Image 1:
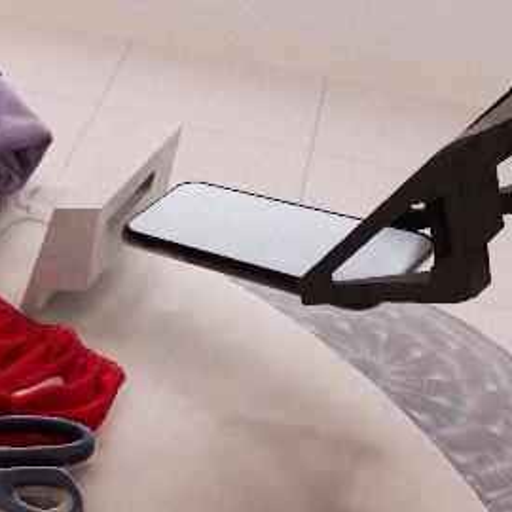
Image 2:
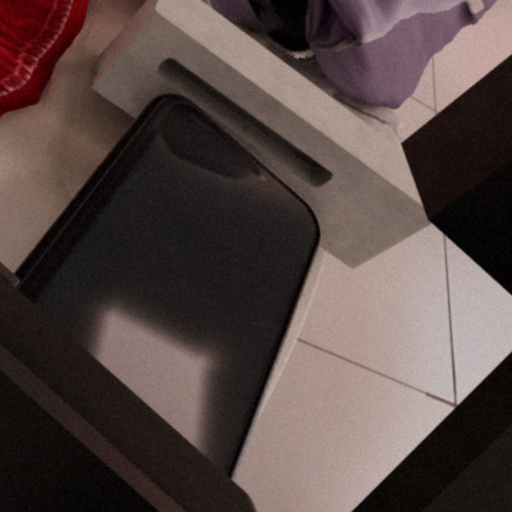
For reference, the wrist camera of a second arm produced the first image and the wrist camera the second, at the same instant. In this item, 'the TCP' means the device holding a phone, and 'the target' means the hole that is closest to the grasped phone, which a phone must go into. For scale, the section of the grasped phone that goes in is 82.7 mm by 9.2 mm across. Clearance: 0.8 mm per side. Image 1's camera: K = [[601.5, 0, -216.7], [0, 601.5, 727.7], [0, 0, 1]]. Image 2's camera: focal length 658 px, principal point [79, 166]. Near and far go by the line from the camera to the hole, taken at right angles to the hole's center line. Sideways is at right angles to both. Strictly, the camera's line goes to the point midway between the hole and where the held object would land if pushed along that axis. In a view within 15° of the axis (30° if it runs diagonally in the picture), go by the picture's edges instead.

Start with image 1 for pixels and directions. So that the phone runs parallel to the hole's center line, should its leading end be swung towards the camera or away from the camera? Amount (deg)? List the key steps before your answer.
If it were straight, the phone would be seen about 76° from end-on
It's seen about 68° from end-on
Its tail end leans 76 - 68 = 8° towards the camera, so its leading end points away from the camera
So: 8° towards

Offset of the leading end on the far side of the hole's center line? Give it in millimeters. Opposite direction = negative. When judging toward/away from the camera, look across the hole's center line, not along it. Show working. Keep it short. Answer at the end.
Image 1: leading end at [148, 208], hole at [129, 204]
Image 2: leading end at [244, 154], hole at [245, 125]
Let g be the gap along the axis, d the offset away from image 1's camera, and s the offset downward in image 1
s ≈ 2.3 mm
In image 1 it looks 12.5 mm out along the axis: 0.96 g + 0.27 d = 12.5
In image 2 it looks 1.2 mm across the axis (right is positive): 0.6 d - 0.8 s = 1.2
Solving: g = 11.6 mm, d = 5.1 mm
So: 5.1
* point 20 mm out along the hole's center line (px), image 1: [161, 204]
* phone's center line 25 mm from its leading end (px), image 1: [183, 217]
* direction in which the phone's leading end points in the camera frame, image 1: [-0.67, -0.61, 0.42]
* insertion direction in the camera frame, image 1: [-0.78, -0.41, 0.48]
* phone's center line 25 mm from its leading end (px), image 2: [222, 193]
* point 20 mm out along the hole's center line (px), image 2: [240, 156]
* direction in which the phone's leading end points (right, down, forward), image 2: [0.48, -0.58, 0.66]
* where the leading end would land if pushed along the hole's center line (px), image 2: [246, 136]
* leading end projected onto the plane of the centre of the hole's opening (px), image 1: [130, 208]

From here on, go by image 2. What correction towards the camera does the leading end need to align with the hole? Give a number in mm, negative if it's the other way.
5.4

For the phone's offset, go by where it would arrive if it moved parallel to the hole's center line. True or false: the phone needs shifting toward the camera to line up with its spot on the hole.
True
